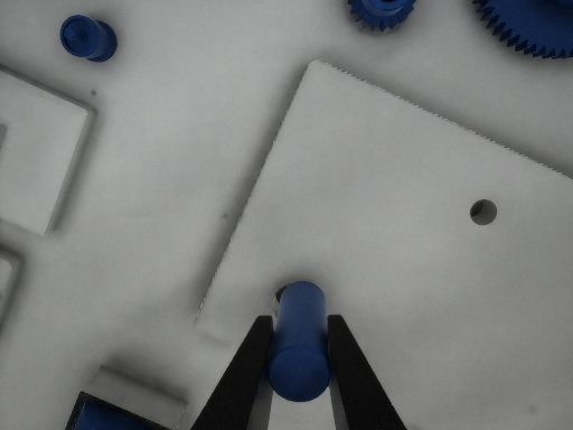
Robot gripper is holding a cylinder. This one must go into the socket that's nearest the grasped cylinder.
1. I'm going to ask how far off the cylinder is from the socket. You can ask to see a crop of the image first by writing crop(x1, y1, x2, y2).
crop(190, 230, 370, 410)
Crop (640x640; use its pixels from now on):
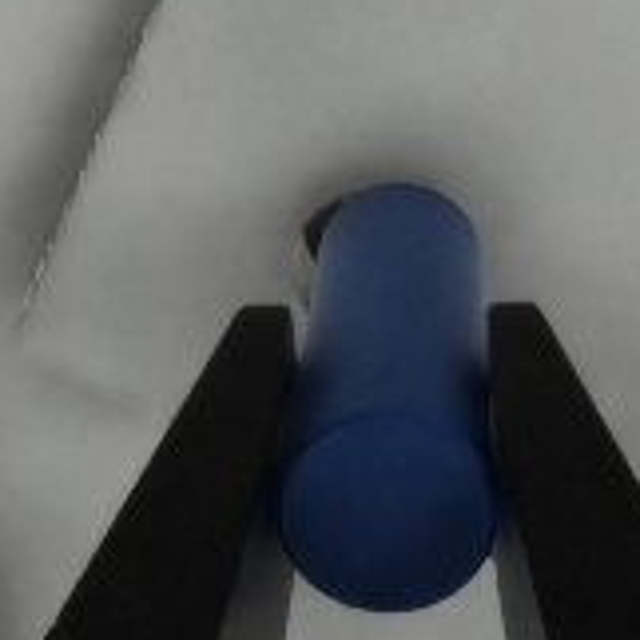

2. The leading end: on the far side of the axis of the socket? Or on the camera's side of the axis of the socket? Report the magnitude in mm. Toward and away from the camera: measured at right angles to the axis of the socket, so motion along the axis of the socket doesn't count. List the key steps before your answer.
Leading end at x=400, y=258, socket at x=374, y=269
Gap along the axis ≈ 5.6 mm
Pushed straight in, it lands at x=401, y=237
Its miss has a component of 33.3 px towards the camera
Scale that way ≈ 9.24 px/mm
Offset = 33.3 / 9.24 = 3.6 mm
Answer: camera's side, 3.6 mm

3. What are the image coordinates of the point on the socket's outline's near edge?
x=378, y=191

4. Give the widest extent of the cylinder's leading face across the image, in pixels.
162 px

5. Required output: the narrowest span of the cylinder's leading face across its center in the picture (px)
152 px

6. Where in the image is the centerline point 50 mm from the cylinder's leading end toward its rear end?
x=388, y=511

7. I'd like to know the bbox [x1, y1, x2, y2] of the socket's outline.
[292, 191, 456, 346]

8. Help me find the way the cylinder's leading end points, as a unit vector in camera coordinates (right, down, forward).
[0.05, -0.19, 0.98]

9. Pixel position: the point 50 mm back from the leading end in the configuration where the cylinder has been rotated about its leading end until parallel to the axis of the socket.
x=389, y=518

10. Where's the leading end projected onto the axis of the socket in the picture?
x=372, y=290
